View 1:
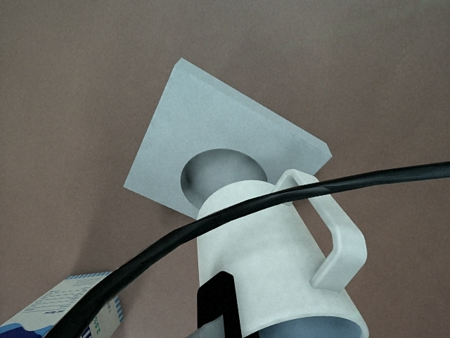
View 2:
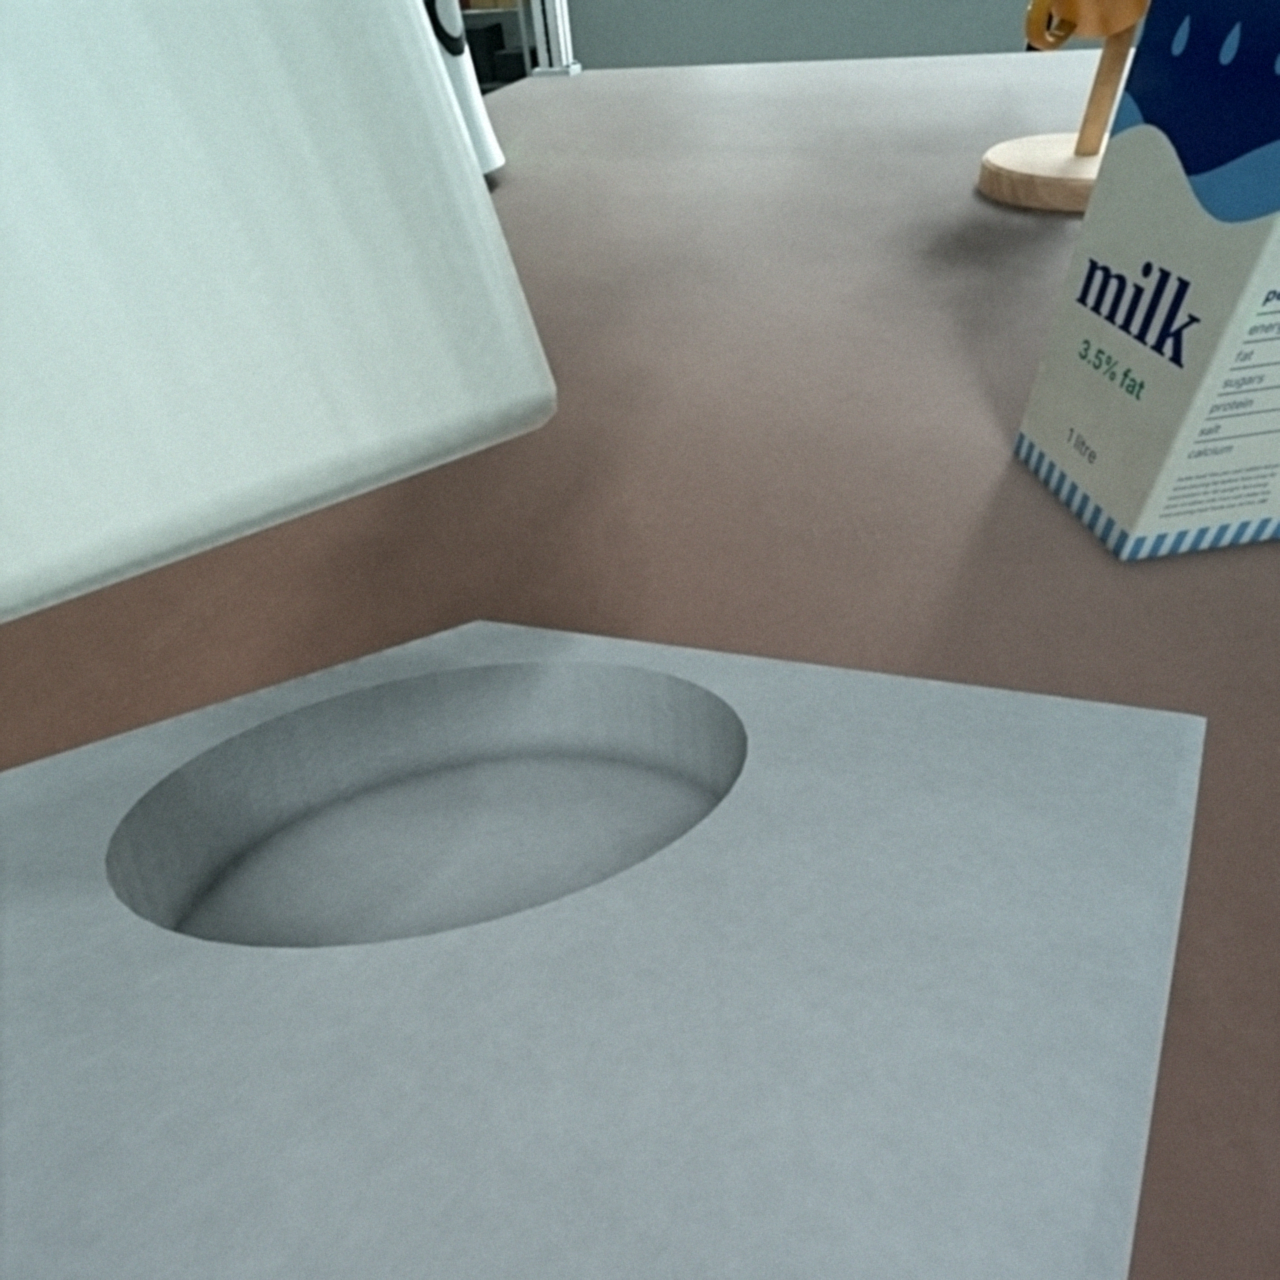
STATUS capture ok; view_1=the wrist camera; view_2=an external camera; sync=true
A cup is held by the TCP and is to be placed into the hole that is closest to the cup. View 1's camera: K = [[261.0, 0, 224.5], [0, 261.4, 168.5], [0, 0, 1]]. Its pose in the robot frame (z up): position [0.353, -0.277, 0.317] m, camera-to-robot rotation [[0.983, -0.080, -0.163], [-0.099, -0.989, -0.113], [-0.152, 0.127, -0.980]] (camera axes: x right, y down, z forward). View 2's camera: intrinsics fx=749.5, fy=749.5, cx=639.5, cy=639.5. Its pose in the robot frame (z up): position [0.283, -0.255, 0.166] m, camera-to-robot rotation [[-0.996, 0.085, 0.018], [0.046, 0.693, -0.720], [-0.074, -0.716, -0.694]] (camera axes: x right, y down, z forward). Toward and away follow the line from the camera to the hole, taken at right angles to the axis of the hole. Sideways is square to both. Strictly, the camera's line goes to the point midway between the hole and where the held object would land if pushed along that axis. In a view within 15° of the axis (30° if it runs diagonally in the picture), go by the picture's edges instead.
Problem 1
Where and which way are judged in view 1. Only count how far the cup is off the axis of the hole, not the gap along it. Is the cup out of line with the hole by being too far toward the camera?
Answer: No

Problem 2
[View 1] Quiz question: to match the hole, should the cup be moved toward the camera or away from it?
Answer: Toward it

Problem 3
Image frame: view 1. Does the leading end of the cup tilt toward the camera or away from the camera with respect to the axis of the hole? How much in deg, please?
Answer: away, 5°

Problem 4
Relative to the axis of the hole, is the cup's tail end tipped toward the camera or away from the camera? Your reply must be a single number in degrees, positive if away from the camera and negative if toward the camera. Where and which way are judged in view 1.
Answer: -5

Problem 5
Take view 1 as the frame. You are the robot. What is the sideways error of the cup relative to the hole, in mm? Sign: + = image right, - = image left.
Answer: +20.2 mm

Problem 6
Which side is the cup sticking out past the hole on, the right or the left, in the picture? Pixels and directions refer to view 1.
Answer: right

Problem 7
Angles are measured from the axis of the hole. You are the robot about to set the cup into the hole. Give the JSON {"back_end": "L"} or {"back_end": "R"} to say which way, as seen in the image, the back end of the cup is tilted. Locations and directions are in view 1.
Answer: {"back_end": "R"}

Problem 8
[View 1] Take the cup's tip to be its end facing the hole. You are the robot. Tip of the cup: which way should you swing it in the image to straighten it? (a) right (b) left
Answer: a

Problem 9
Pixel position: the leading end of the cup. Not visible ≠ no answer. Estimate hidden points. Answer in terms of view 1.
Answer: (244, 218)

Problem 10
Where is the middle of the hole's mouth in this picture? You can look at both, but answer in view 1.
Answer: (223, 186)

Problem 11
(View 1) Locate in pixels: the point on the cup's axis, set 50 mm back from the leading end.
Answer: (260, 270)

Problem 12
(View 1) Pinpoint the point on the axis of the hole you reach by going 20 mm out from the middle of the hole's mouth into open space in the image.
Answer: (221, 201)

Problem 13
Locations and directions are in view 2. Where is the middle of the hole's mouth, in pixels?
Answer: (453, 752)

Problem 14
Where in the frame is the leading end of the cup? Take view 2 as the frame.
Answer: (296, 516)

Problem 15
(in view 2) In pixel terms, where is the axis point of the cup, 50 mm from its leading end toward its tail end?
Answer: (100, 114)

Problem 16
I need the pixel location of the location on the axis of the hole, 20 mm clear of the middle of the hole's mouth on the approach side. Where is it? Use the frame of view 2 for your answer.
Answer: (429, 611)

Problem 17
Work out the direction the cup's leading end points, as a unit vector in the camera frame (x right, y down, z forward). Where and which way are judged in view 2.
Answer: [0.33, 0.90, 0.29]

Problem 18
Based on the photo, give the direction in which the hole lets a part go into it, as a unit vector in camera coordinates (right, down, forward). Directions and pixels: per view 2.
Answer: [0.09, 0.96, 0.27]

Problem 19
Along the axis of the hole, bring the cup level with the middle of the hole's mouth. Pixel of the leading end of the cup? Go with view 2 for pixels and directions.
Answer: (343, 737)

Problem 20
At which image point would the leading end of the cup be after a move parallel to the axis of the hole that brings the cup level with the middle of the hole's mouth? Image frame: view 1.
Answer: (245, 192)
